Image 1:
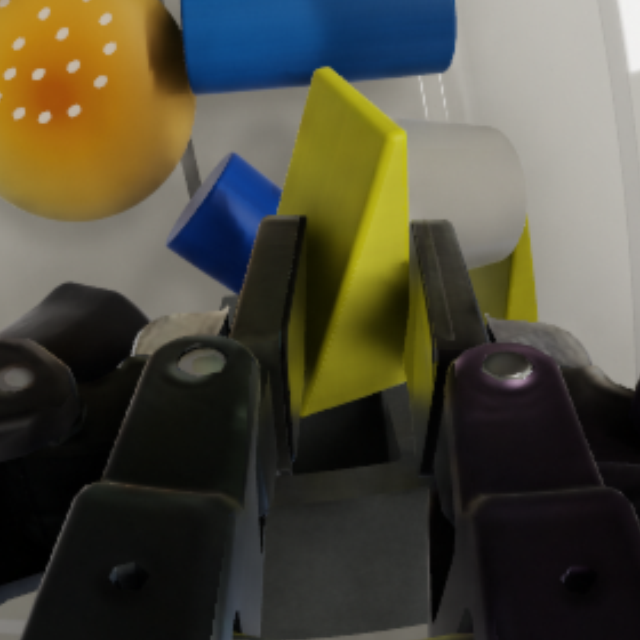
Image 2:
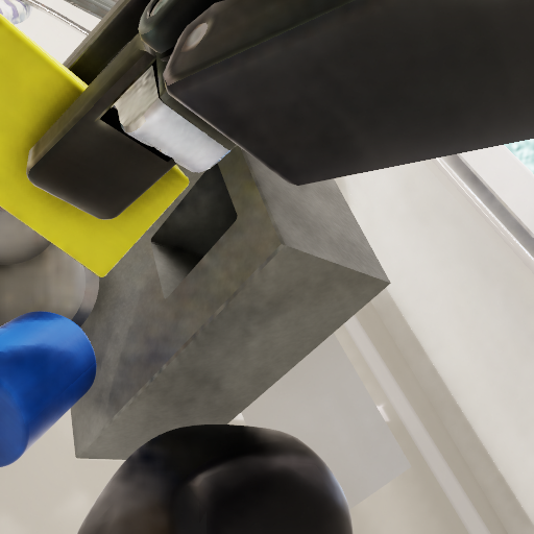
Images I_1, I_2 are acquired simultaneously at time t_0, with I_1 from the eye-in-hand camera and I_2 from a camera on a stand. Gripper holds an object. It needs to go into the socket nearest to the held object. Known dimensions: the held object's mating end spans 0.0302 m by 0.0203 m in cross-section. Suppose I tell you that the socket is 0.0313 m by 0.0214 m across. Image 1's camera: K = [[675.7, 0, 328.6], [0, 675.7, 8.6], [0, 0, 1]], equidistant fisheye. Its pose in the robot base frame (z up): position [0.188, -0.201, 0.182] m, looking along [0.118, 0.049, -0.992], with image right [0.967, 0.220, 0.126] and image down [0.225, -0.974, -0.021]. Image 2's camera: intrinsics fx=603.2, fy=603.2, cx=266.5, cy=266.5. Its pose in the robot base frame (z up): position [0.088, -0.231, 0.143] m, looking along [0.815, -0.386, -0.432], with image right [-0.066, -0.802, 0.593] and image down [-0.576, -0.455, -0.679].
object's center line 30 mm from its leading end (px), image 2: (24, 138)

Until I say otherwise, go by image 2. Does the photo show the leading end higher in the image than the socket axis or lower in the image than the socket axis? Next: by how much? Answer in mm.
higher, 0.2 mm
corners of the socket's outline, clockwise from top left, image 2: (215, 158), (238, 217), (164, 300), (149, 239)
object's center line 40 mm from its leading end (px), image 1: (300, 151)
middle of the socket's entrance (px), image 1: (332, 420)

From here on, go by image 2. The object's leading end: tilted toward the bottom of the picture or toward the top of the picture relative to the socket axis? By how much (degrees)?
down, 13°

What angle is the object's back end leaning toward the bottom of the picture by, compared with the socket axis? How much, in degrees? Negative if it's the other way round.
-13
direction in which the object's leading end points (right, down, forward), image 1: [0.09, 0.96, 0.26]
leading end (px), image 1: (324, 346)
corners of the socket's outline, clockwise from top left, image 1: (275, 385), (379, 372), (402, 460), (273, 476)
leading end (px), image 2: (132, 209)
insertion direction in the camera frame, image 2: [0.73, 0.23, 0.64]
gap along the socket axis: 16.3 mm
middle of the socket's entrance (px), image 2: (190, 229)
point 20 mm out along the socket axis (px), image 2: (119, 206)
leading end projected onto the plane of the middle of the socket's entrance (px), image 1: (335, 419)

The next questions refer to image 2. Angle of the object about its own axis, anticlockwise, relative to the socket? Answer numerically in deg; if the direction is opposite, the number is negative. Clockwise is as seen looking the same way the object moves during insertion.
16
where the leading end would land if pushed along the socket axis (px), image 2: (188, 228)

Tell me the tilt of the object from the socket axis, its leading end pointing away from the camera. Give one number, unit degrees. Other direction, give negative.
9

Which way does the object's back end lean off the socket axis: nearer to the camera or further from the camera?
nearer

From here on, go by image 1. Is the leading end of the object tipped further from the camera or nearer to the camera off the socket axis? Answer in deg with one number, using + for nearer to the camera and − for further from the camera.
-16

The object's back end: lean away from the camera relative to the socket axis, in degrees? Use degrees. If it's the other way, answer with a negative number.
-16
